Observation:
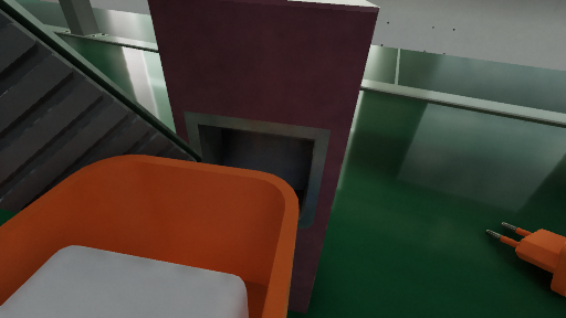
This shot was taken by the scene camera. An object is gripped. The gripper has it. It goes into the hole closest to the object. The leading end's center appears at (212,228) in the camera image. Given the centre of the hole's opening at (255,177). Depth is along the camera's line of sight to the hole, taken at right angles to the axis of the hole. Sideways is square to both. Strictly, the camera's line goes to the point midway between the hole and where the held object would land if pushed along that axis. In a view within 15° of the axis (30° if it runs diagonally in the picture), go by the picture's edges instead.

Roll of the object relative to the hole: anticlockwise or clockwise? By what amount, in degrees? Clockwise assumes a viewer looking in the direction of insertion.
1° anticlockwise
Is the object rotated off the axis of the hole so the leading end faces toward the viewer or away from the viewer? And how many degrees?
0°
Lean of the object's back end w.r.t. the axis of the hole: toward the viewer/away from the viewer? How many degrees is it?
0°
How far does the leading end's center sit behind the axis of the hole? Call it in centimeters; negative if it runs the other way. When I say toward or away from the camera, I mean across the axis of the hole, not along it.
-1.0
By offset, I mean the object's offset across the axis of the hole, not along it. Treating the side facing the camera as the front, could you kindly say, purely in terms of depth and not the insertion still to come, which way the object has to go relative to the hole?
Toward the back
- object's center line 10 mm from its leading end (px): (188,277)
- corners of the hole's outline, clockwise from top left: (197,123), (315,139), (302,221), (210,206)
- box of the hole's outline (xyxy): [197, 123, 315, 221]
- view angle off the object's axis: 56°
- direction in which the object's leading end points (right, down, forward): [0.16, -0.57, 0.81]
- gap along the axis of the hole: 3.0 cm
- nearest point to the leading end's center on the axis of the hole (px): (221,261)
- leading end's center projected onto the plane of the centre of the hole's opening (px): (252,148)
